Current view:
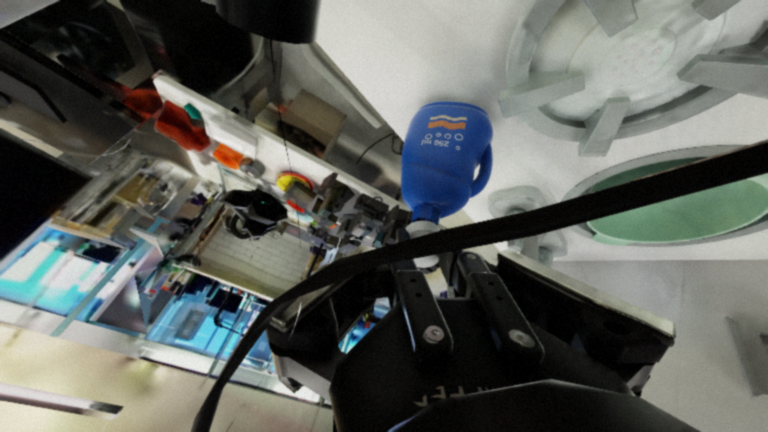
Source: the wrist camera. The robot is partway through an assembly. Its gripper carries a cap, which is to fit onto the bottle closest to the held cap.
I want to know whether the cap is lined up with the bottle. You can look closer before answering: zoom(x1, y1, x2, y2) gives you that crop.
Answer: zoom(380, 170, 480, 270)
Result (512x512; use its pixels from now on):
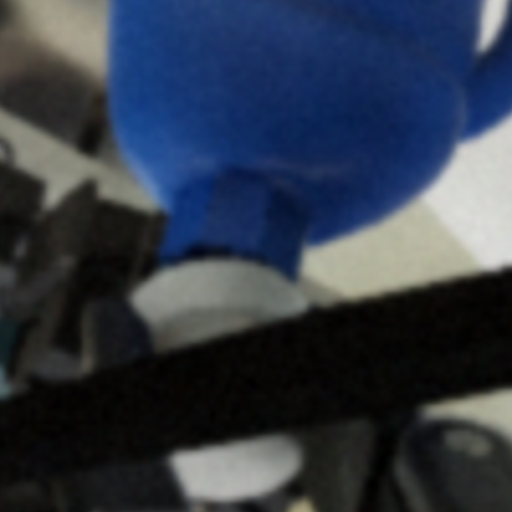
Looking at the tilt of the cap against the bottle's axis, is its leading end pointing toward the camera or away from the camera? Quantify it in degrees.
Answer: 12 degrees away
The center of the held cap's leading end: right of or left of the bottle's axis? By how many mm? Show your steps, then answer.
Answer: Leading end at (215, 315), bottle at (225, 281)
Gap along the axis ≈ 4.3 mm
Pushed straight on, it lands at (221, 288)
Its miss has a component of 2.6 px left
Scale that way ≈ 7.34 px/mm
Offset = 2.6 / 7.34 = 0.4 mm
Final answer: 0.4 mm left
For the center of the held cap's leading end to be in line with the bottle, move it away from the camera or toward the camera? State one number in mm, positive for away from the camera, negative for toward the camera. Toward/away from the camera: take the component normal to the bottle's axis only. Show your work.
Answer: Leading end at (215, 315), bottle at (225, 281)
Gap along the axis ≈ 4.3 mm
Pushed straight on, it lands at (221, 288)
Its miss has a component of 7.8 px away from the camera
Scale that way ≈ 3.39 px/mm
Offset = 7.8 / 3.39 = 2.3 mm
Final answer: -2.3
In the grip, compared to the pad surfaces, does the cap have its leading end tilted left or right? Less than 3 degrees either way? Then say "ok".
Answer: ok
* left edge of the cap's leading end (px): (123, 312)
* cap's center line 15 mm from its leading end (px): (223, 407)
